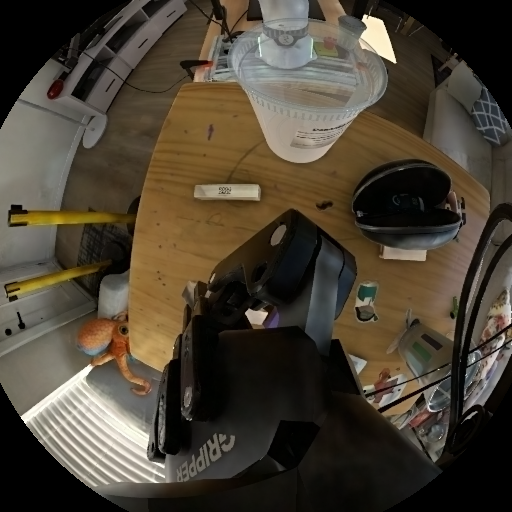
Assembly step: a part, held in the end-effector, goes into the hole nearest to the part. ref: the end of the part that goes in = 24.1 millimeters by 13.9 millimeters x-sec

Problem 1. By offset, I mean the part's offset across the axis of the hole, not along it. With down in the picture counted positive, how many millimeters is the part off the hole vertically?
7.7 mm
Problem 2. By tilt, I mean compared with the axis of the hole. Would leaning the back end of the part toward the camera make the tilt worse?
Yes
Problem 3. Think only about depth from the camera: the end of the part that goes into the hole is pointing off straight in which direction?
Away from the camera
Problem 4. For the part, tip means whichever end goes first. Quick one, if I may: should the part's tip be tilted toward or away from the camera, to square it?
Toward
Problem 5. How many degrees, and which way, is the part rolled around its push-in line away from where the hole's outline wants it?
7° counterclockwise.
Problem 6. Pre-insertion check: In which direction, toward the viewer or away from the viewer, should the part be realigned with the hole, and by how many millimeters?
Away from the viewer, 3.0 mm
